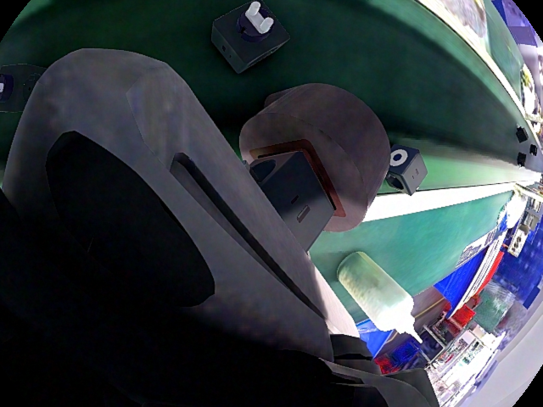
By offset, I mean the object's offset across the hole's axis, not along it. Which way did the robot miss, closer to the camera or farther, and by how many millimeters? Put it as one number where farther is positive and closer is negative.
-2.3 mm
